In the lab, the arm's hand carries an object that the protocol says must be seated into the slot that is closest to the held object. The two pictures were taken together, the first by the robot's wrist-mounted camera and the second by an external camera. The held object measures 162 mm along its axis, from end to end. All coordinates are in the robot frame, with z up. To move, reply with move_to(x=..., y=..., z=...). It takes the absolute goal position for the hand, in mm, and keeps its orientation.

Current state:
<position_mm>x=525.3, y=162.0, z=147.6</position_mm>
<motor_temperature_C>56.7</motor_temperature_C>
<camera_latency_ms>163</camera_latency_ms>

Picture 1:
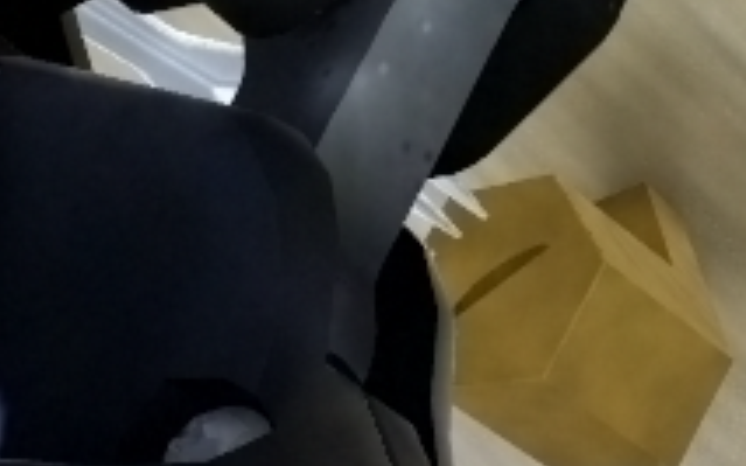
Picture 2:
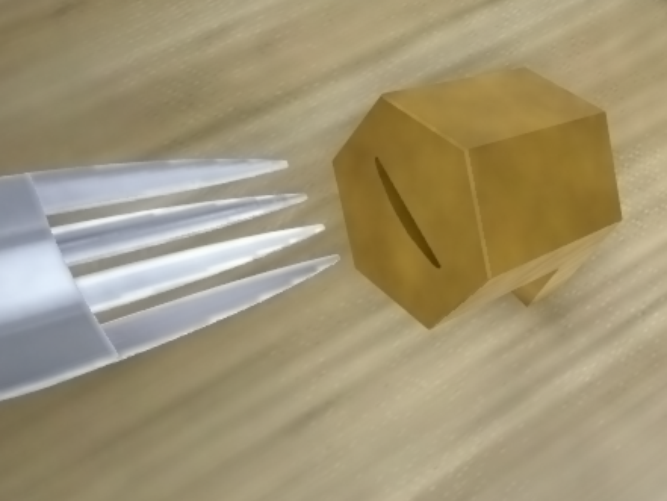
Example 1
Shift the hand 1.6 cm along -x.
move_to(x=509.3, y=162.0, z=147.6)
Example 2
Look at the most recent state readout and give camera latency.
163 ms
